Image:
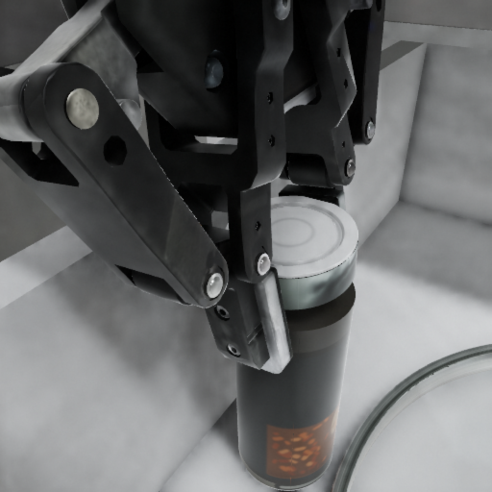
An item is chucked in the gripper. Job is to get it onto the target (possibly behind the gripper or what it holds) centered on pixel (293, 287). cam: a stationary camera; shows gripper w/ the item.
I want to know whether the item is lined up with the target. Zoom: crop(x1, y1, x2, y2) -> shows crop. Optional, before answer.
crop(170, 160, 410, 400)
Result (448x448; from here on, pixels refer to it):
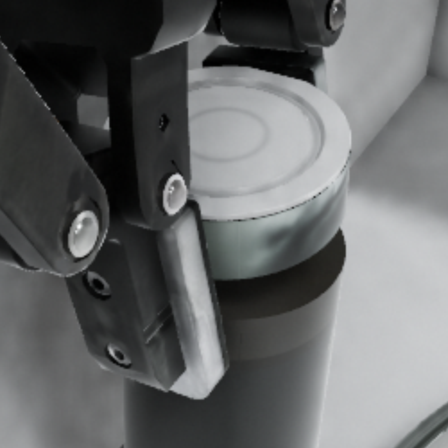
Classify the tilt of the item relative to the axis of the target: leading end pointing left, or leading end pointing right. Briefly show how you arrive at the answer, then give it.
Leading end at (225, 194)
10 mm back along its center line: (224, 147)
If it were straight, that would be at (227, 144)
The difference has a component of 3.7 px left
At about 6.13 px/mm, that's 3.7 / 6.13 = 0.6 mm
Its top leans asin(0.6 / 10) = 3° that way, so its leading end points right
Answer: right
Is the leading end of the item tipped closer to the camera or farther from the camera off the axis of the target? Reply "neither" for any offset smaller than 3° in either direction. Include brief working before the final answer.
Leading end at (225, 194)
10 mm back along its center line: (224, 147)
If it were straight, that would be at (227, 144)
The difference has a component of 2.2 px closer to the camera
At about 3.37 px/mm, that's 2.2 / 3.37 = 0.7 mm
Its top leans asin(0.7 / 10) = 4° that way, so its leading end points farther from the camera
Answer: farther
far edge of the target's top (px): (232, 171)
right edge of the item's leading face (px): (346, 194)
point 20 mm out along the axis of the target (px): (234, 142)
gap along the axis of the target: 9.3 mm
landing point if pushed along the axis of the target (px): (223, 237)
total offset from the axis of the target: 1.0 mm
